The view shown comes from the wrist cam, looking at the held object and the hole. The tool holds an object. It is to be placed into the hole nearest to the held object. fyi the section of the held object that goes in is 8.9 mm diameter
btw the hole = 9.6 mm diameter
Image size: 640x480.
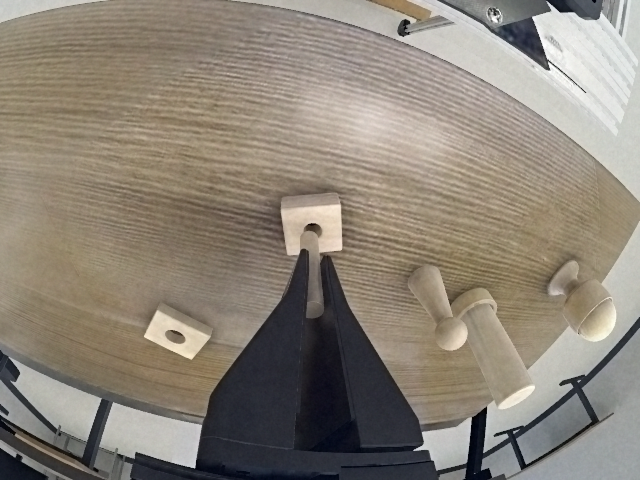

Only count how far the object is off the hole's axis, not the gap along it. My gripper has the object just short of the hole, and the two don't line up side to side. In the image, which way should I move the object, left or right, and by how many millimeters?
Right, 2 mm

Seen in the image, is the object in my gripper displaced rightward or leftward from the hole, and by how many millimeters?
Leftward, 2 mm

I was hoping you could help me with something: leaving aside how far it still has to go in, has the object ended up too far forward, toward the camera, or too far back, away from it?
forward

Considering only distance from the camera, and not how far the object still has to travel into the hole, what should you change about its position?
Move it farther from the camera
